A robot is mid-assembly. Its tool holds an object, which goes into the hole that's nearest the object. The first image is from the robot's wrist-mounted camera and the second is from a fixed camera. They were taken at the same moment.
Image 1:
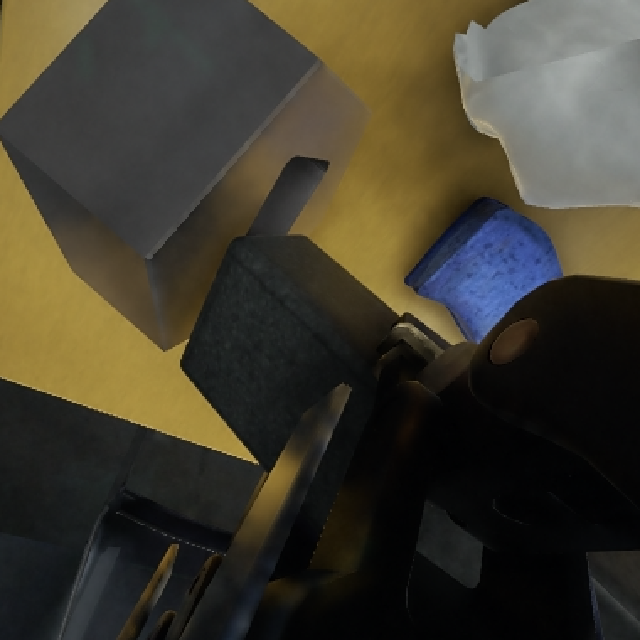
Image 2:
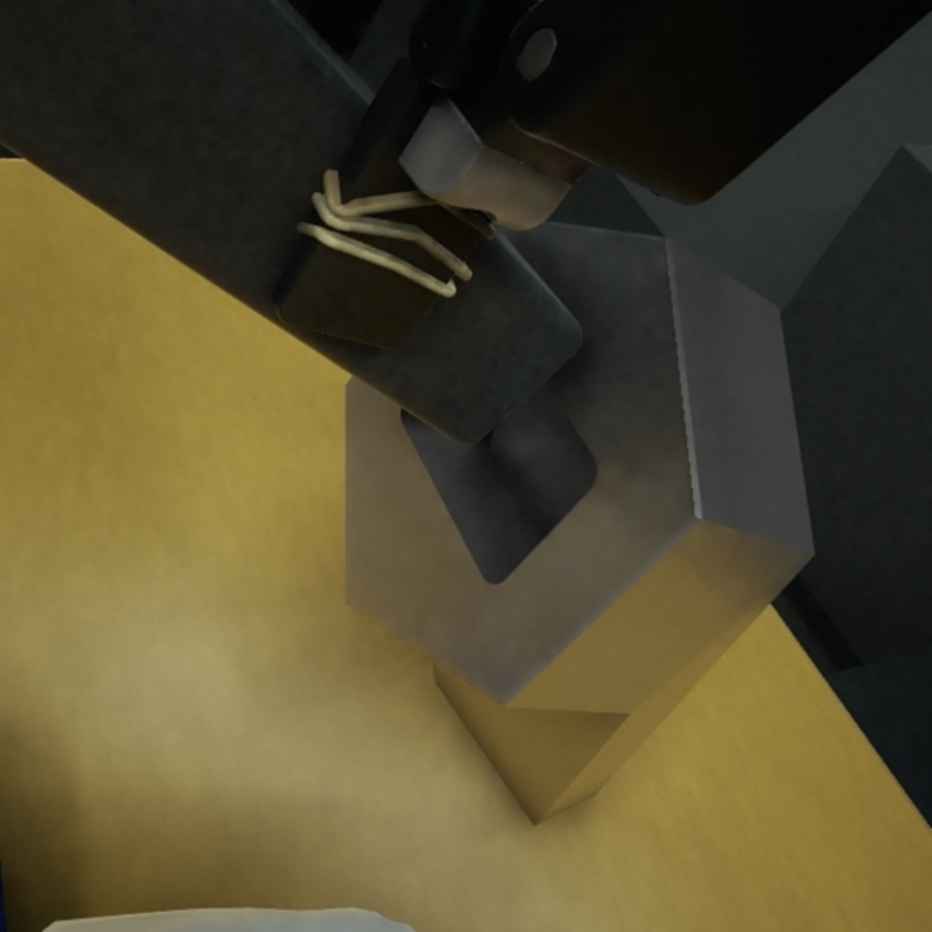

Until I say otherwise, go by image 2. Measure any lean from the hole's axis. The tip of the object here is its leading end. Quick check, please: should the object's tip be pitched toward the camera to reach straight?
Yes

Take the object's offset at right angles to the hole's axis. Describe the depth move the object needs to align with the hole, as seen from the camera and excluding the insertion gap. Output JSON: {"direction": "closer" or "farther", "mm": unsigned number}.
{"direction": "closer", "mm": 10.4}

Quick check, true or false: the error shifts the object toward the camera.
False

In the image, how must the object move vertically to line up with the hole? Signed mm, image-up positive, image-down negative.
-20.6 mm

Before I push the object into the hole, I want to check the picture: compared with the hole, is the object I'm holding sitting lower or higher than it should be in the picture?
higher

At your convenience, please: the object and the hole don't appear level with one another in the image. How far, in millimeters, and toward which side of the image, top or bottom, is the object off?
Toward the top, 20.6 mm

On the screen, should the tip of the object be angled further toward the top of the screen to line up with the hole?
Yes

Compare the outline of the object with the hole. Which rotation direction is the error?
Counterclockwise

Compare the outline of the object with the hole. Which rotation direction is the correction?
Clockwise

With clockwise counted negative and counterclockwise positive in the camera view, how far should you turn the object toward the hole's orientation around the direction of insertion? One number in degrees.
-2°
